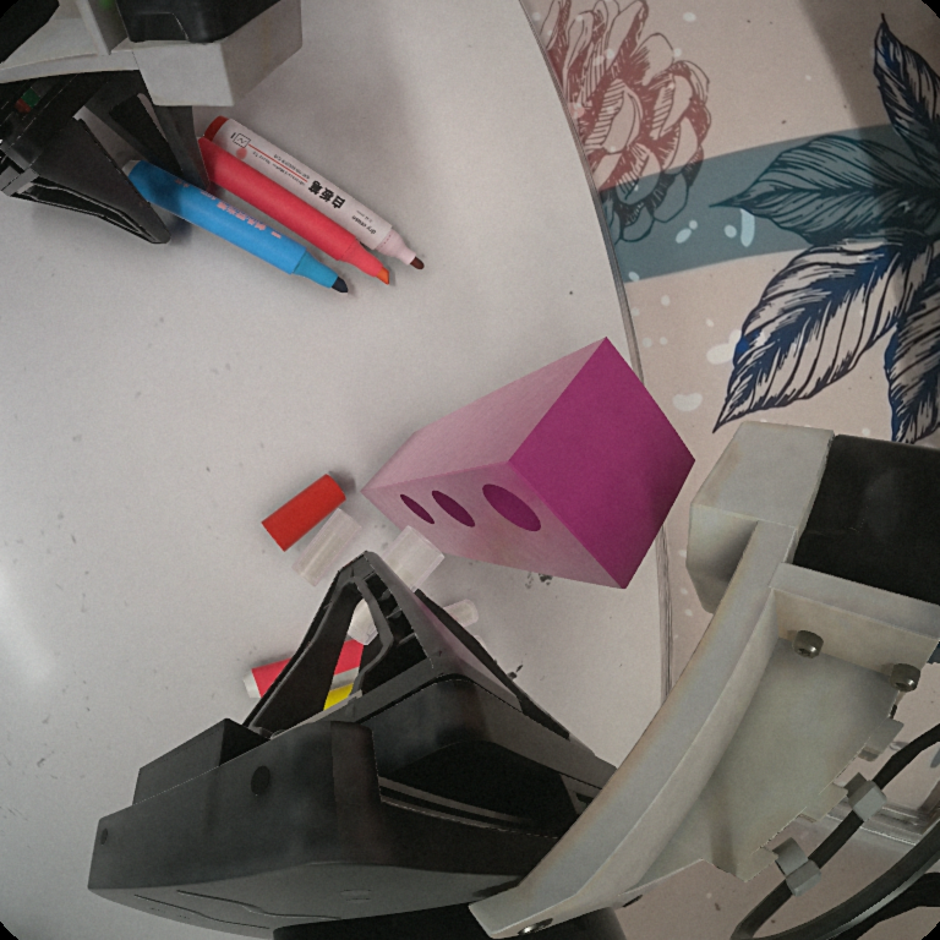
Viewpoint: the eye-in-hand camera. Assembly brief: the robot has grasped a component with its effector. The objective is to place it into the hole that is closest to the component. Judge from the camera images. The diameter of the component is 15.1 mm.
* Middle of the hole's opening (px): (453, 509)
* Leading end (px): (426, 541)
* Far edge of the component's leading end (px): (424, 543)
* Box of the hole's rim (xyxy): [431, 490, 475, 527]
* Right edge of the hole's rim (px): (474, 526)
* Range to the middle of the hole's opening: 13.5 cm
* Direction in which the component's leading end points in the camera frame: [0.64, -0.72, 0.28]
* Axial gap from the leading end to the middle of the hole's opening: 11.5 mm
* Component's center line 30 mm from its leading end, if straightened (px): (363, 616)
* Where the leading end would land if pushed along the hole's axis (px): (449, 513)
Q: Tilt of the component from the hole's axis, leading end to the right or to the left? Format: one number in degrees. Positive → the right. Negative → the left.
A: +2
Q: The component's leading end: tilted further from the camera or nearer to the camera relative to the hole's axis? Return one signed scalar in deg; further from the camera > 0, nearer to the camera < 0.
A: -4
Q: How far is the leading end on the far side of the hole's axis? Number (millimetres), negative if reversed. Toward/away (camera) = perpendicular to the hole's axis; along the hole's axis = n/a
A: +7.3
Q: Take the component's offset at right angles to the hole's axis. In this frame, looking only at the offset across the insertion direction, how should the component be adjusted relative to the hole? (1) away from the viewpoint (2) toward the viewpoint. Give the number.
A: 2
